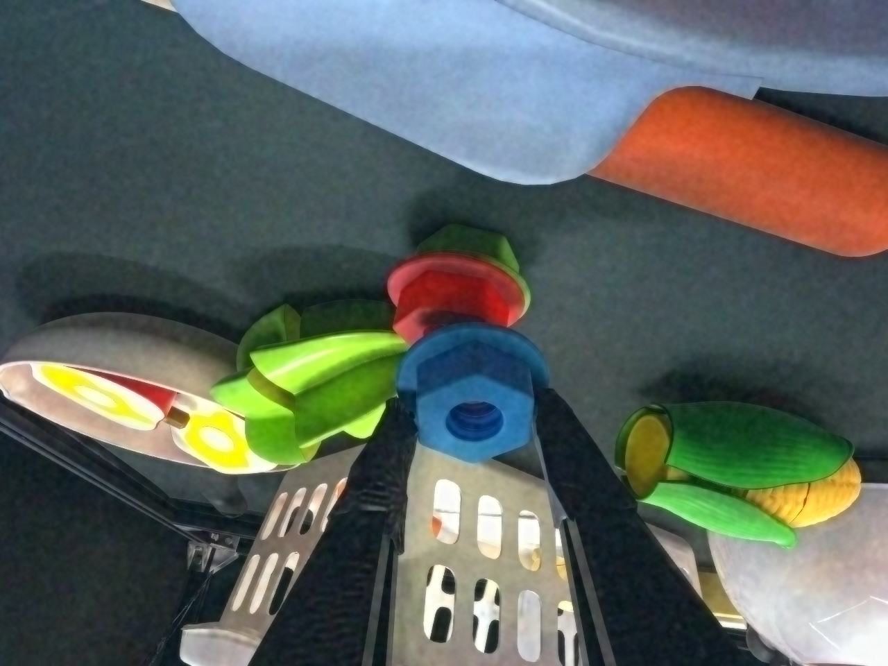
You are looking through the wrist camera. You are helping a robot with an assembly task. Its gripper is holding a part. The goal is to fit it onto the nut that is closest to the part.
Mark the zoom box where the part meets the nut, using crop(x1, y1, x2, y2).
crop(320, 250, 640, 570)
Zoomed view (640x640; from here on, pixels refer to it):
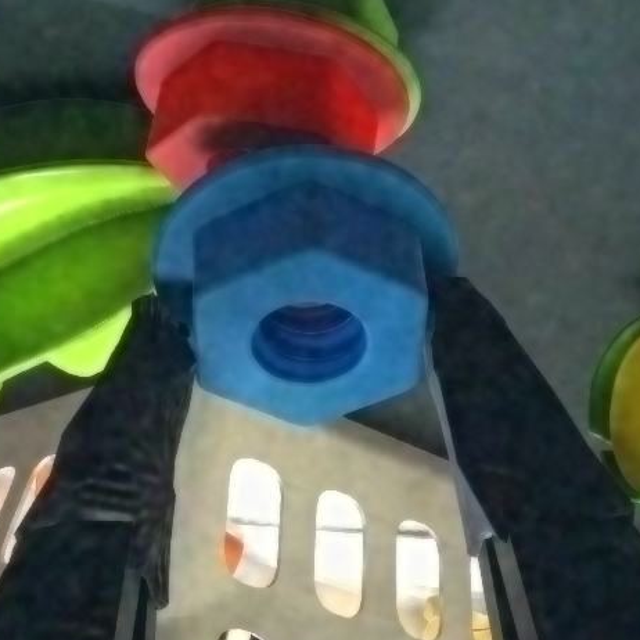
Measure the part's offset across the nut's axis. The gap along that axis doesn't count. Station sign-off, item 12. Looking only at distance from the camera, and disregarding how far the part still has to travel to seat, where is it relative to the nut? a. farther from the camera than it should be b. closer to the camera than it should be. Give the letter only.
b
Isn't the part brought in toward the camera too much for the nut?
Yes
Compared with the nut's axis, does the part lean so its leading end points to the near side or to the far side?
far side
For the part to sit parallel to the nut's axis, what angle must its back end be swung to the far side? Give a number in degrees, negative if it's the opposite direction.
+24
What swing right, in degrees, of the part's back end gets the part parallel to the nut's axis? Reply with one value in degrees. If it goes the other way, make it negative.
-8
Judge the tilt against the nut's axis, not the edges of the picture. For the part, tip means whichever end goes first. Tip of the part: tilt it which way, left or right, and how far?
8° to the right
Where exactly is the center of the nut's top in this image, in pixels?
(255, 176)
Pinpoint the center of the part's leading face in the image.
(304, 260)
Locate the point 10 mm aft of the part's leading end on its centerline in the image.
(308, 323)
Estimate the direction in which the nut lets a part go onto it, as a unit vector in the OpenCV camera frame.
[0.16, -0.86, 0.48]
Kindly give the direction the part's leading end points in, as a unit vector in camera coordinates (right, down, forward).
[-0.01, -0.62, 0.79]
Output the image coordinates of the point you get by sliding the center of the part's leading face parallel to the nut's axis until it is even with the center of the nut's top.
(317, 175)
